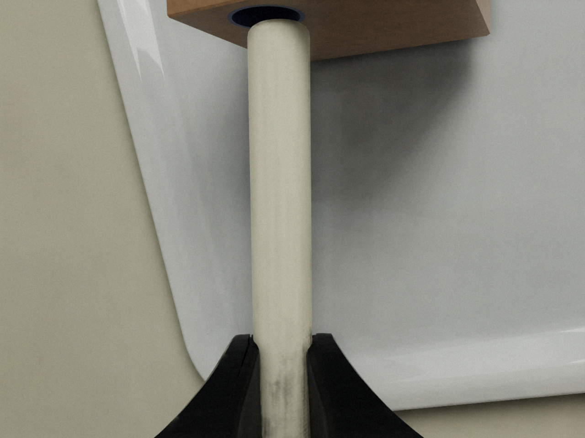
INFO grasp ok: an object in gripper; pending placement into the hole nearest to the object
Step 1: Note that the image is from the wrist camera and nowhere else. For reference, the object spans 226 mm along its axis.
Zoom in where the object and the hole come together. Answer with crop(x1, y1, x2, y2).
crop(130, 0, 430, 300)
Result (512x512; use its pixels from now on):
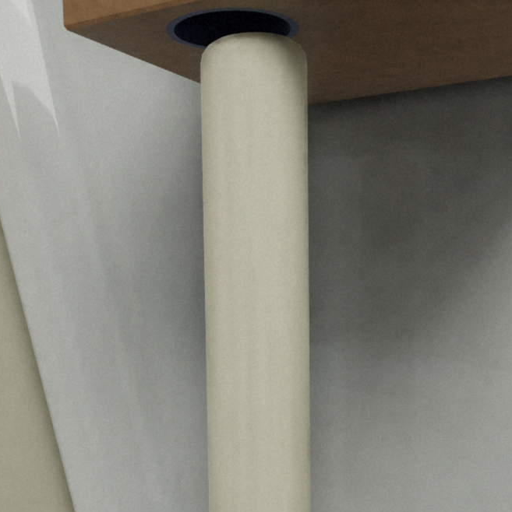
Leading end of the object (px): (253, 42)
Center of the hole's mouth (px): (232, 30)
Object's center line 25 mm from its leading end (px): (256, 231)
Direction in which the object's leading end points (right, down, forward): [-0.01, -1.00, -0.09]
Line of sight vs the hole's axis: 72°
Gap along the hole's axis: 2.7 mm
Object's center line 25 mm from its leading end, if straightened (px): (257, 231)
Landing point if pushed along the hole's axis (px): (252, 21)

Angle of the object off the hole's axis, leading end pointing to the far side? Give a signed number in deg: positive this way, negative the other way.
0

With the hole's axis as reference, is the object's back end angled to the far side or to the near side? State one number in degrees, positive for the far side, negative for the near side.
0

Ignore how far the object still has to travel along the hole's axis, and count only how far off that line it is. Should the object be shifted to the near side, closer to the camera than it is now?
No

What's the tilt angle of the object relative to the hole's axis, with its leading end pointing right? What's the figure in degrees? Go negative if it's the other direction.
0
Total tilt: 0°
